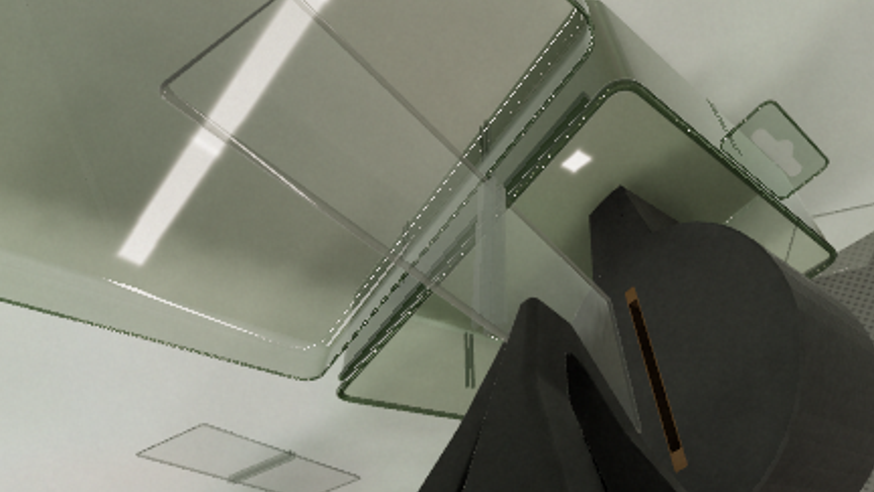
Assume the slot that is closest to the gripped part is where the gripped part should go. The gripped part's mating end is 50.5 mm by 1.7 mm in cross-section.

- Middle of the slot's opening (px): (652, 368)
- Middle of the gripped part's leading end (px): (622, 359)
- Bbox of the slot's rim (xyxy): [628, 298, 681, 453]
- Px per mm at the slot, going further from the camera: 2.4
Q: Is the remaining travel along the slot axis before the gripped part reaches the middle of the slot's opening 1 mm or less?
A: No
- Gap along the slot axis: 0.0125 m
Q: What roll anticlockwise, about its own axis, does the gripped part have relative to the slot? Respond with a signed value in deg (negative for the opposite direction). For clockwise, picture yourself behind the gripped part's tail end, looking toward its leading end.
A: +4
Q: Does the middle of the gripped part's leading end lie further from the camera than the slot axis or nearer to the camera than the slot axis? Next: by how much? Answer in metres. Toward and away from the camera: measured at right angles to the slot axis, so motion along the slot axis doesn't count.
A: Further, 0.0002 m
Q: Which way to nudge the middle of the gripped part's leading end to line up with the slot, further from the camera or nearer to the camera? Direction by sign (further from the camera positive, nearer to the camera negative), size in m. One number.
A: -0.0002
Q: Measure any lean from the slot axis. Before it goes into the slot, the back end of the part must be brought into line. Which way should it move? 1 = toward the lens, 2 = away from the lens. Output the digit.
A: 2
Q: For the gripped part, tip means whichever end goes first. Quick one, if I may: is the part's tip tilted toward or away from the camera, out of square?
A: Away
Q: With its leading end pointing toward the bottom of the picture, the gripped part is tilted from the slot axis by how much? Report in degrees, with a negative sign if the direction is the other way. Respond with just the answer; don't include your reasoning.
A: +16
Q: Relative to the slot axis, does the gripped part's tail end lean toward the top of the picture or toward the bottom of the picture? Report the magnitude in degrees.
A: Up, 16°
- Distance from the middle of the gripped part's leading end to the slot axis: 0.0002 m
